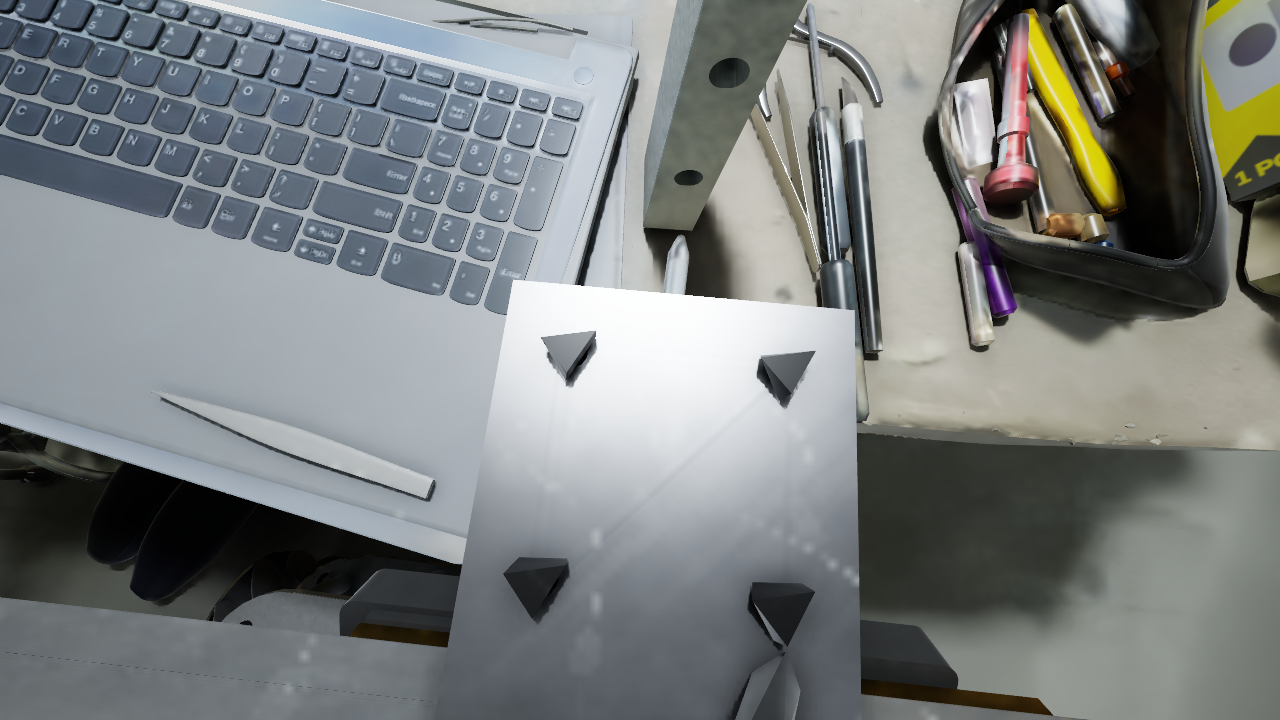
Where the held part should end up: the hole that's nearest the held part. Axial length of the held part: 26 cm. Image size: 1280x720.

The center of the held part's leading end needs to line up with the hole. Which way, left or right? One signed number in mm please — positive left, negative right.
-2.6
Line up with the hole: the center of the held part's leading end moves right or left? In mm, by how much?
right, 2.6 mm
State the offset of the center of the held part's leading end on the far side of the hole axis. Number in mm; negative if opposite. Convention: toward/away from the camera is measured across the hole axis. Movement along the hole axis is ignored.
-0.3
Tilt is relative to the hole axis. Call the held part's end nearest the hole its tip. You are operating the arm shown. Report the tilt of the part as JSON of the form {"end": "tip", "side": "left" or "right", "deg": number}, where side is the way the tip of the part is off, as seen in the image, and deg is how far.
{"end": "tip", "side": "right", "deg": 6}
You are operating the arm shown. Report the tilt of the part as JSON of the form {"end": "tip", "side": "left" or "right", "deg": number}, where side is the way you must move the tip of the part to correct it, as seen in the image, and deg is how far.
{"end": "tip", "side": "left", "deg": 6}
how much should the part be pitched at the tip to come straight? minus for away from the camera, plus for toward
+15°
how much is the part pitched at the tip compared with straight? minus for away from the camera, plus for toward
-15°
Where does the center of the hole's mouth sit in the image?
[688, 178]
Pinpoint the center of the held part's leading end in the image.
[681, 235]
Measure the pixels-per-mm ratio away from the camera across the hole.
1.4
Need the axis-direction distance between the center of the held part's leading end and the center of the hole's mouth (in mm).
23.0 mm
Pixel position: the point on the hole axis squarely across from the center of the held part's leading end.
[688, 235]
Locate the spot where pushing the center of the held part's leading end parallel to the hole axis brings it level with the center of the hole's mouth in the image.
[681, 177]
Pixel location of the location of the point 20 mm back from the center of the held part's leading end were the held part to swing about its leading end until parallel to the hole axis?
[680, 287]
